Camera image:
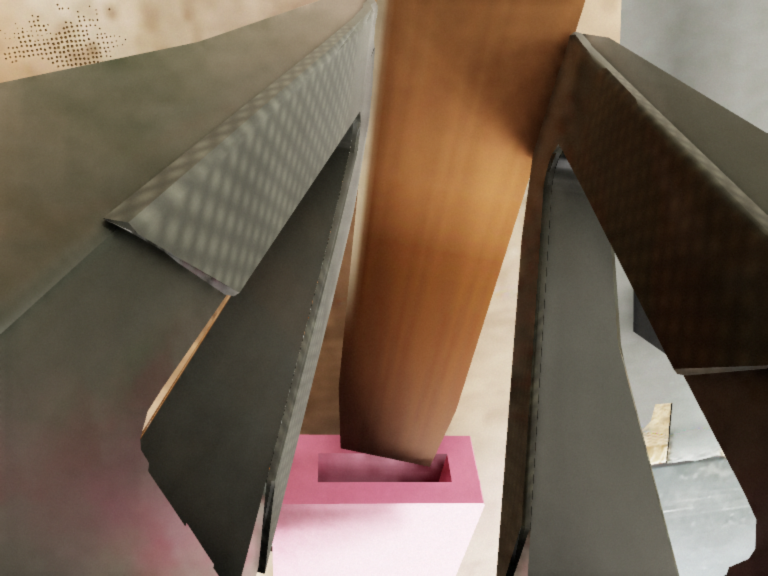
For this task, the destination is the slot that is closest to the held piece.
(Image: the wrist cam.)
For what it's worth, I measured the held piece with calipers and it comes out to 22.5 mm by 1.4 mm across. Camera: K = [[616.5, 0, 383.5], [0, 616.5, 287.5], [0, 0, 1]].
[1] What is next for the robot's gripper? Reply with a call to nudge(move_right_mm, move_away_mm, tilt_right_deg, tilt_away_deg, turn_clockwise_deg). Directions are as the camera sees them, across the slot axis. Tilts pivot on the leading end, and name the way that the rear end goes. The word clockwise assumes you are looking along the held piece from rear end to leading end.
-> nudge(0.3, -1.7, 0, 1, -13)
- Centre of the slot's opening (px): (384, 467)
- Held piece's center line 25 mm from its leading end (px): (400, 379)
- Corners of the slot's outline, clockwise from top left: (318, 453), (447, 453), (451, 481), (317, 482)
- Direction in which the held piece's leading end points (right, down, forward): [-0.11, 0.73, 0.67]
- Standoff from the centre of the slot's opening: 2 mm
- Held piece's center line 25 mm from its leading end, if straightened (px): (400, 376)
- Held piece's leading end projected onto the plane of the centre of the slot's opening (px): (384, 460)
